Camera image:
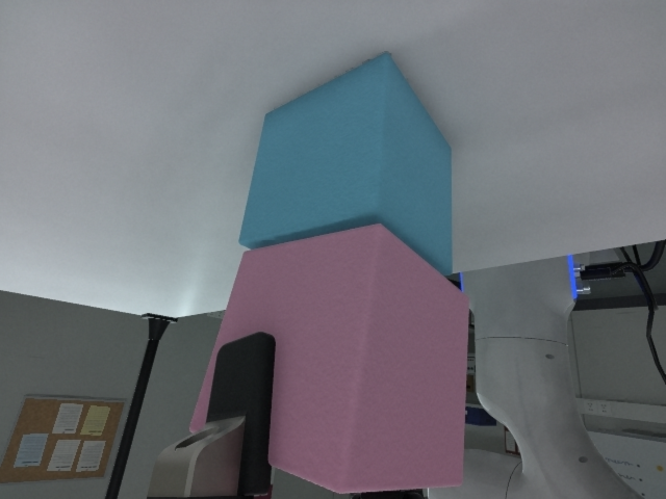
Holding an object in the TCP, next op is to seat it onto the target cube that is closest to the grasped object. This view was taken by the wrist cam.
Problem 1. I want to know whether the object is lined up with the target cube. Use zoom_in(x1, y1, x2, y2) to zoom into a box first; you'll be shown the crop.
zoom_in(140, 99, 540, 499)
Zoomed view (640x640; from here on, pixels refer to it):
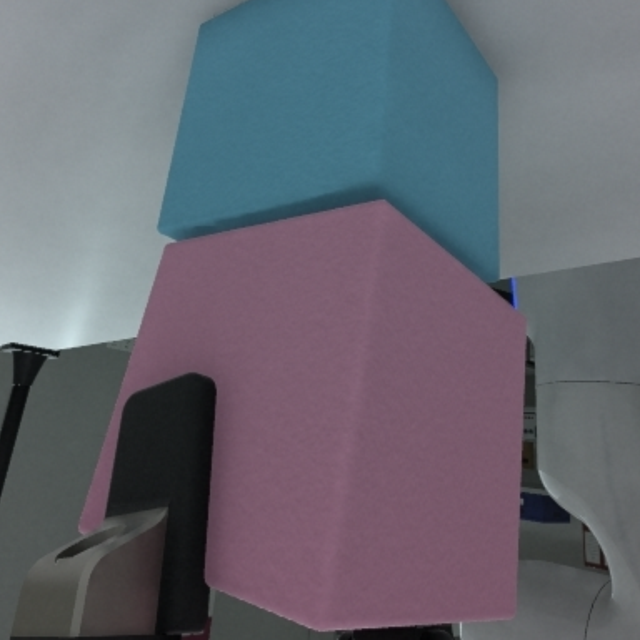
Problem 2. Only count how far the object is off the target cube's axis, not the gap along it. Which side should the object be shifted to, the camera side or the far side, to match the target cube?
The far side, 3.3 mm.
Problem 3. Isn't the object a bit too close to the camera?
Yes
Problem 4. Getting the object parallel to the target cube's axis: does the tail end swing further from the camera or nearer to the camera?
further
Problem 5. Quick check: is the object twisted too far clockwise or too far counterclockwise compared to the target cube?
counterclockwise
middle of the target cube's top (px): [332, 258]
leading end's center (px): [346, 279]
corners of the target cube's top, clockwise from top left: [152, 232], [377, 184], [502, 283], [307, 300]
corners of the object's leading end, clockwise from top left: [163, 241], [385, 195], [529, 316], [325, 324]
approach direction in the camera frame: [0.10, -0.93, 0.34]
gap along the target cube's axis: 5.7 mm
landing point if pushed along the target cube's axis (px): [348, 255]
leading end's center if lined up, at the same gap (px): [330, 281]
